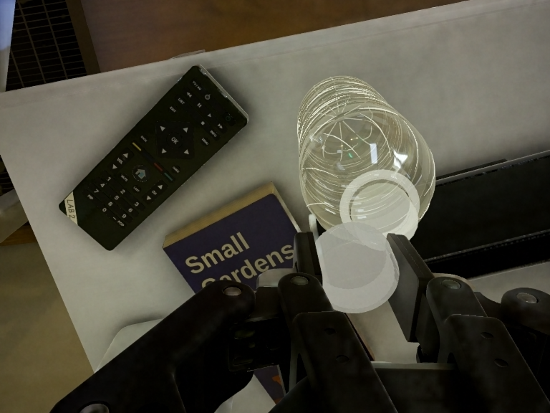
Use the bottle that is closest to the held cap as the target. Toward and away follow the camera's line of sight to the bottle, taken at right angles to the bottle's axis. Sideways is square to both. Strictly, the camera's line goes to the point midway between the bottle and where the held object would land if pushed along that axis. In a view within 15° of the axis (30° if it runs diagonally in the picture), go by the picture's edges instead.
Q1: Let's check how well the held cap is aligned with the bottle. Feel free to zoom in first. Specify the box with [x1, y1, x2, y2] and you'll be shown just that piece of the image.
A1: [230, 100, 450, 320]
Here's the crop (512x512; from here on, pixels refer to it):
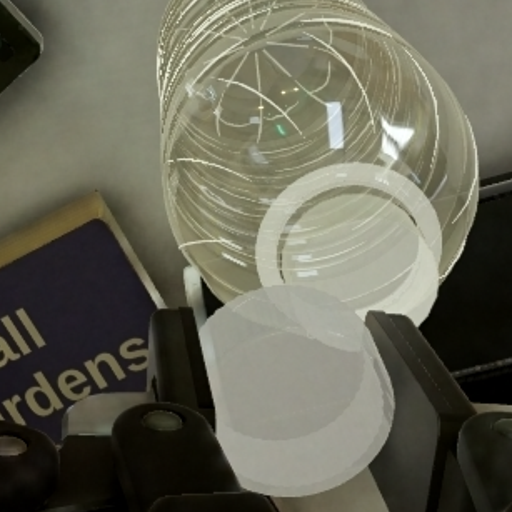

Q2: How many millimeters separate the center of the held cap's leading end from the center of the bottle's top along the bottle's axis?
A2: 14 mm

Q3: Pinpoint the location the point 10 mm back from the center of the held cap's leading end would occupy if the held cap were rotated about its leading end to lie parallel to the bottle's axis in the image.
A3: (288,404)

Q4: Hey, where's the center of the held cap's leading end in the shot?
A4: (280,369)

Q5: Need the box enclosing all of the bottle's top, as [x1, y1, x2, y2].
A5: [289, 217, 438, 351]

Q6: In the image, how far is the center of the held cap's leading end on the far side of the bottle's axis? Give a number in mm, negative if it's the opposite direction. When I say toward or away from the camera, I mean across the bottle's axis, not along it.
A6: +2

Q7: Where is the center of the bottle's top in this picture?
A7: (363,286)

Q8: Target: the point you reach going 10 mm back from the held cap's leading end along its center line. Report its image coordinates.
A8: (291,404)

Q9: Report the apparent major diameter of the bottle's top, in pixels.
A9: 152 px

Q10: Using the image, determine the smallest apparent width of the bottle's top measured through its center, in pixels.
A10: 132 px

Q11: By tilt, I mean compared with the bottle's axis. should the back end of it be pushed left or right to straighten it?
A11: left

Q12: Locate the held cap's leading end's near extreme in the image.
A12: (251,289)

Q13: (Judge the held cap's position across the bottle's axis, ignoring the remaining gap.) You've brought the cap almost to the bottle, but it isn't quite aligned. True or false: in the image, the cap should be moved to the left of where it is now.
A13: False

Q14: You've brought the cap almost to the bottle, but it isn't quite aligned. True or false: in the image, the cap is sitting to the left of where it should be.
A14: True

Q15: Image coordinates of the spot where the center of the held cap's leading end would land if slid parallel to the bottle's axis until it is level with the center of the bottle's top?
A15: (271,329)

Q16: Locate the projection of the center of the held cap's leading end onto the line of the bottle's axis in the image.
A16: (380,324)

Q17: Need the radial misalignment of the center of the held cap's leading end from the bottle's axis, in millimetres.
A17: 17 mm
